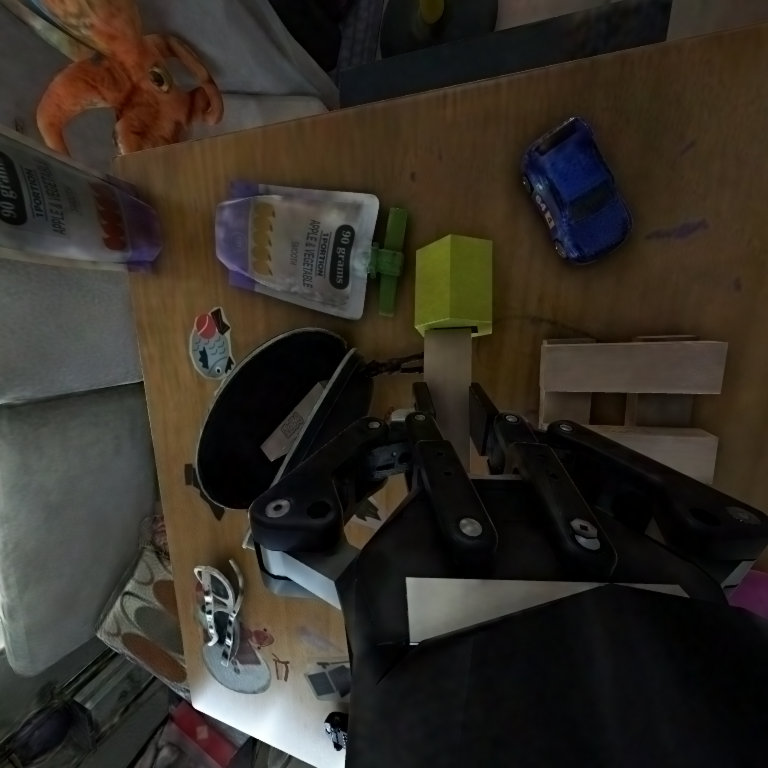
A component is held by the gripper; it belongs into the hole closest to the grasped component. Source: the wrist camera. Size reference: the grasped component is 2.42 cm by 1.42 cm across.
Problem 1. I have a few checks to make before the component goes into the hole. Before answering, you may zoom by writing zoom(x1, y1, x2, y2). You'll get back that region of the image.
zoom(350, 290, 540, 480)
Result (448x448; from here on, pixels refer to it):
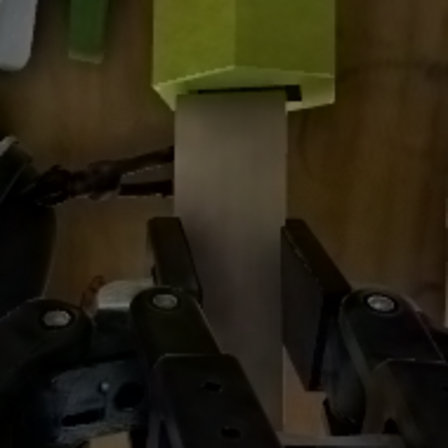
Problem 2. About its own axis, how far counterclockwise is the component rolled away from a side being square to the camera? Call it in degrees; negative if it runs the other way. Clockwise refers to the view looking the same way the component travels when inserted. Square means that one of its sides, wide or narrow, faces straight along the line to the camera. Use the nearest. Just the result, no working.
5
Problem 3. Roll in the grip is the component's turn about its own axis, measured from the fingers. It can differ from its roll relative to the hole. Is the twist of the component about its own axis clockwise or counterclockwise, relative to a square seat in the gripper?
counterclockwise
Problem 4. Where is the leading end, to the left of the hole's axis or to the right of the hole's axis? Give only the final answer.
left
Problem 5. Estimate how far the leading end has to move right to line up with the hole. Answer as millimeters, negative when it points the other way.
3.0
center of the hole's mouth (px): (245, 95)
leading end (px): (232, 99)
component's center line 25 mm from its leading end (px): (230, 206)
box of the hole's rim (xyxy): [186, 84, 301, 105]
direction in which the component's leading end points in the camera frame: [0.02, -1.00, 0.06]
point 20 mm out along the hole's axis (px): (244, 180)
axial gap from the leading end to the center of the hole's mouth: 1.4 mm
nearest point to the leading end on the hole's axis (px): (245, 101)
